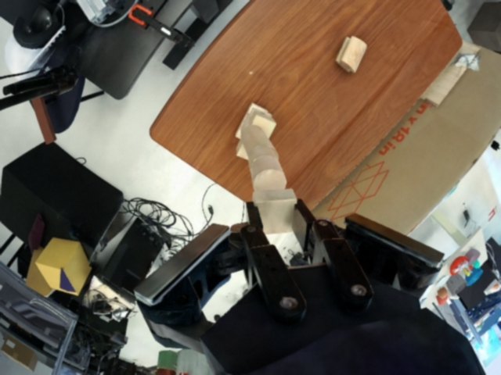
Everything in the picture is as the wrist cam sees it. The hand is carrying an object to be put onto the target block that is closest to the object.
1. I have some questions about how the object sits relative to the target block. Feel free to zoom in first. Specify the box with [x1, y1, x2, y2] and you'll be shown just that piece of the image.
[220, 140, 320, 240]
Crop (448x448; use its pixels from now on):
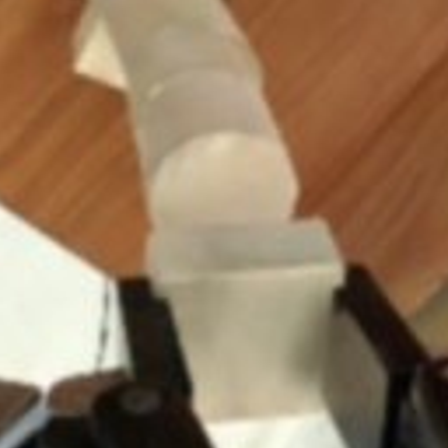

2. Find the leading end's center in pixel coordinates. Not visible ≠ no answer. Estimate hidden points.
(232, 298)

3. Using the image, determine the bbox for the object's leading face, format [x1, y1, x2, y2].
[143, 215, 324, 373]

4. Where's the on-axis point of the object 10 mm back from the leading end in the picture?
(242, 334)

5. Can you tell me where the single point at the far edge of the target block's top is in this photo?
(239, 261)

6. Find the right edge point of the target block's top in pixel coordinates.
(296, 179)

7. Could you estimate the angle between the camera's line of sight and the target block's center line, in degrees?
30 deg

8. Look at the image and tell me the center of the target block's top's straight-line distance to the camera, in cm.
20.1 cm

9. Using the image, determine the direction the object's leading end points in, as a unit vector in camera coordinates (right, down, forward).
[-0.09, -0.51, 0.86]

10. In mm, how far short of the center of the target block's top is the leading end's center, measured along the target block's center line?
28.6 mm

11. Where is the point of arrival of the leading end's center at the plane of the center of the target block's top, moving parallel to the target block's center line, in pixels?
(211, 213)

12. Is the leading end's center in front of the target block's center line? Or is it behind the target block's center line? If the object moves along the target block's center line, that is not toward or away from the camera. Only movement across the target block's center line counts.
behind

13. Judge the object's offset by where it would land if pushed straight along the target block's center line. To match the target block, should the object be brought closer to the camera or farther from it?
Closer

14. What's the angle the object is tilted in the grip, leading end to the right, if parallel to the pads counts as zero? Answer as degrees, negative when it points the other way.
0

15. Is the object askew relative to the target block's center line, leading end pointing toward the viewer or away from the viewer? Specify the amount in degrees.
toward, 1 deg

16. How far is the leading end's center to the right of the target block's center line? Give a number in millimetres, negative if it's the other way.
-2.9

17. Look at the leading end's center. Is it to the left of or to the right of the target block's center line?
left
